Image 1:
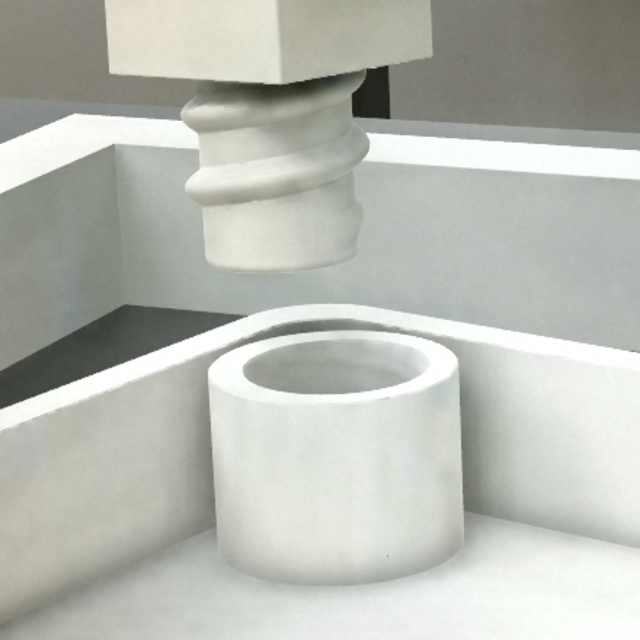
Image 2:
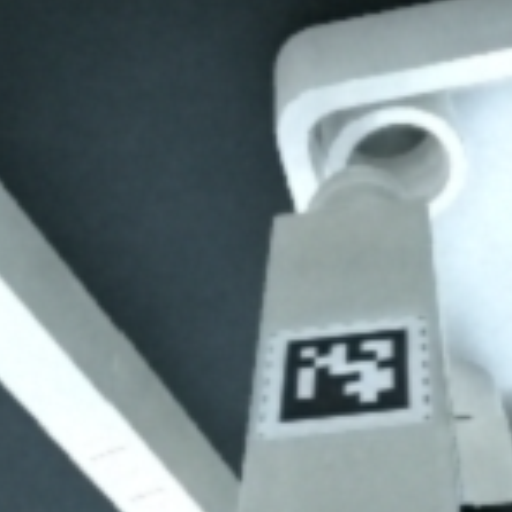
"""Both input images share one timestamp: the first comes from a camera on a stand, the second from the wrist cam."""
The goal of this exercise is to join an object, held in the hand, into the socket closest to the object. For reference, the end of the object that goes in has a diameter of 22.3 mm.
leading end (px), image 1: (282, 261)
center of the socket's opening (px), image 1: (335, 366)
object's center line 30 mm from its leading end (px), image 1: (270, 33)
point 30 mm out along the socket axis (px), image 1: (325, 142)
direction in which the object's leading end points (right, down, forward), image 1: [0.04, 0.98, 0.21]
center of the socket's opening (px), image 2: (398, 170)
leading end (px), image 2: (361, 203)
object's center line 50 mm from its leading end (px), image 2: (361, 342)
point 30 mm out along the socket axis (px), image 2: (412, 246)
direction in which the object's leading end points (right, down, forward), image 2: [-0.03, -0.58, 0.81]
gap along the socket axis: 12.6 mm
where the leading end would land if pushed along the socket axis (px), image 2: (357, 173)
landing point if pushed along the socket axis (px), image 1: (287, 353)
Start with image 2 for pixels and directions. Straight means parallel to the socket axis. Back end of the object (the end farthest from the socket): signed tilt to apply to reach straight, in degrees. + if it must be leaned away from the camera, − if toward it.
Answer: 3.3°
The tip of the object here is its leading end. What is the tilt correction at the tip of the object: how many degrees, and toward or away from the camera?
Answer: 3.3° toward the camera
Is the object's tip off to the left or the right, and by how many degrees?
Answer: The right, 3.4°
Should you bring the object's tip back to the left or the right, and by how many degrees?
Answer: The left, 3.4°
